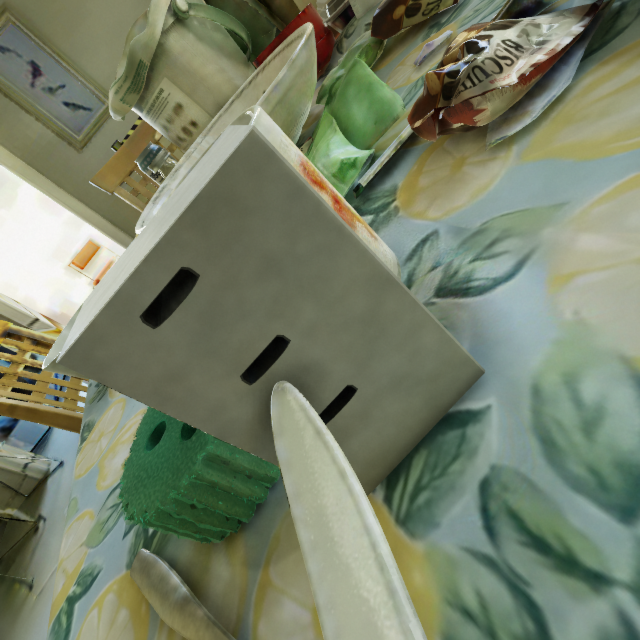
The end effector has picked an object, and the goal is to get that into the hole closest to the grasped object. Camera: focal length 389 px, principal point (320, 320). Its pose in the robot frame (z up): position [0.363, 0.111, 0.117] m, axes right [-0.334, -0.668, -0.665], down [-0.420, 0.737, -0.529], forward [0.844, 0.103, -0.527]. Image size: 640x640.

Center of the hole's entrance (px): (265, 360)
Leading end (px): (278, 383)
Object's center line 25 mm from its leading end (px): (305, 453)
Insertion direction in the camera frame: [-0.33, -0.42, 0.84]
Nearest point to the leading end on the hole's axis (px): (267, 365)
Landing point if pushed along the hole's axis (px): (275, 378)
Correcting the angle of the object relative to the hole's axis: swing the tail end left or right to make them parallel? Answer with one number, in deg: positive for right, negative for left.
1
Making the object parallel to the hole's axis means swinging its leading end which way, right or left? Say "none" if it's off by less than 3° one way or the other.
none
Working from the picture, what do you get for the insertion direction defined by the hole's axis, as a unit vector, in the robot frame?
[1.00, 0.00, 0.00]
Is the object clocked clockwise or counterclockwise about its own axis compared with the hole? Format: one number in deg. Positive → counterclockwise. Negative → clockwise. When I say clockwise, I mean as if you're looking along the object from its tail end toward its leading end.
-6
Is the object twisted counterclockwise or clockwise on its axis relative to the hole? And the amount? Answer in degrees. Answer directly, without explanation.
6° clockwise
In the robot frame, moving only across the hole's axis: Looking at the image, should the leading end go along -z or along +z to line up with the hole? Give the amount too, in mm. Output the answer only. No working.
6 mm +z
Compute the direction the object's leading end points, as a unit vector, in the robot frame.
[1.00, -0.03, 0.01]
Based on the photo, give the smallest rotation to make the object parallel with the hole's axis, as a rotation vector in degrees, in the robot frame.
[0, 0, 2]
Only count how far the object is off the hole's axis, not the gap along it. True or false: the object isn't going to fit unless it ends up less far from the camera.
True
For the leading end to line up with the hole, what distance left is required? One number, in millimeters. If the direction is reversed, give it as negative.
1
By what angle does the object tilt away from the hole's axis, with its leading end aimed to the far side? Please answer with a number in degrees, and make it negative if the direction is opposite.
-1
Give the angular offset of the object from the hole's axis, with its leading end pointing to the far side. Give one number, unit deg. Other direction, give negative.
-1
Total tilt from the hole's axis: 2°
